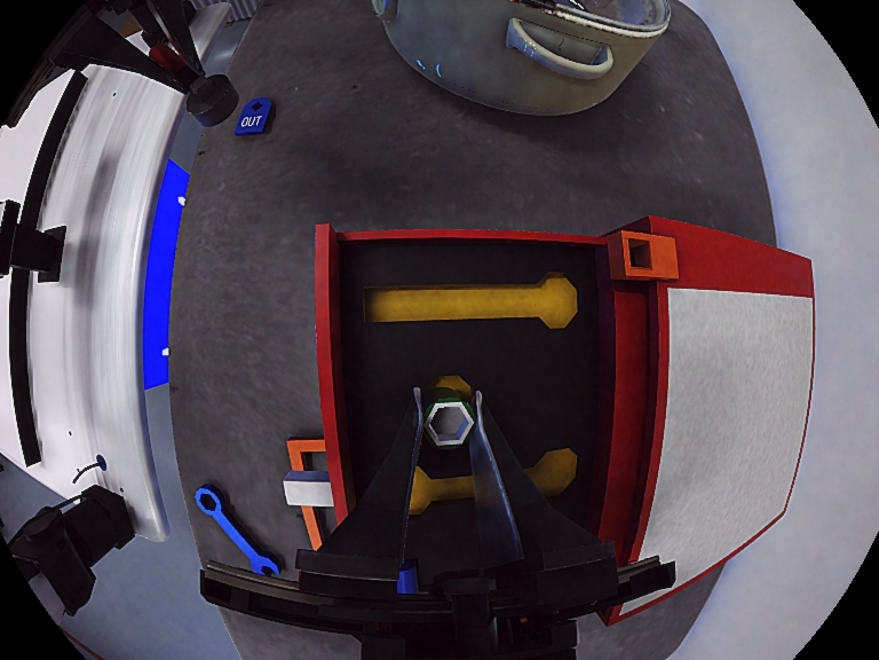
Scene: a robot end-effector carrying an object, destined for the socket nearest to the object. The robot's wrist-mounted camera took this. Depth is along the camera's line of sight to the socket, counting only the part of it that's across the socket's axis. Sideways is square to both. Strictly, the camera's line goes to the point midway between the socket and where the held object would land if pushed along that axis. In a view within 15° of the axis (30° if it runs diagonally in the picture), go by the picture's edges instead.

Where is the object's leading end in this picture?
(441, 410)
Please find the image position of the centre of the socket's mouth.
(447, 401)
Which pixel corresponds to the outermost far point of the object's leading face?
(452, 429)
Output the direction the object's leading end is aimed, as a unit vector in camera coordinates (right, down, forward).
[-0.12, 0.00, 0.99]
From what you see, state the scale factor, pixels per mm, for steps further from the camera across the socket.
2.1
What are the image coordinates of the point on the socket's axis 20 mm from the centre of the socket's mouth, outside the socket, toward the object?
(454, 412)
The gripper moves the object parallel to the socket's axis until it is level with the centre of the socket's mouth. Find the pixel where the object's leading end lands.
(441, 409)
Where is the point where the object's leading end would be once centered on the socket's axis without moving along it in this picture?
(448, 401)
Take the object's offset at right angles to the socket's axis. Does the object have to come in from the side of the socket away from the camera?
Yes
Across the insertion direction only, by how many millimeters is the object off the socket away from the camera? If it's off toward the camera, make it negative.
+2.0 mm
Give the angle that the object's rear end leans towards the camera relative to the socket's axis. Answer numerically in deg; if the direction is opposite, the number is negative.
1
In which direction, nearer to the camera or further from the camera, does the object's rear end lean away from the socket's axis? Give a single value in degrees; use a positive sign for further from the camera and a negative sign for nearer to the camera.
-1
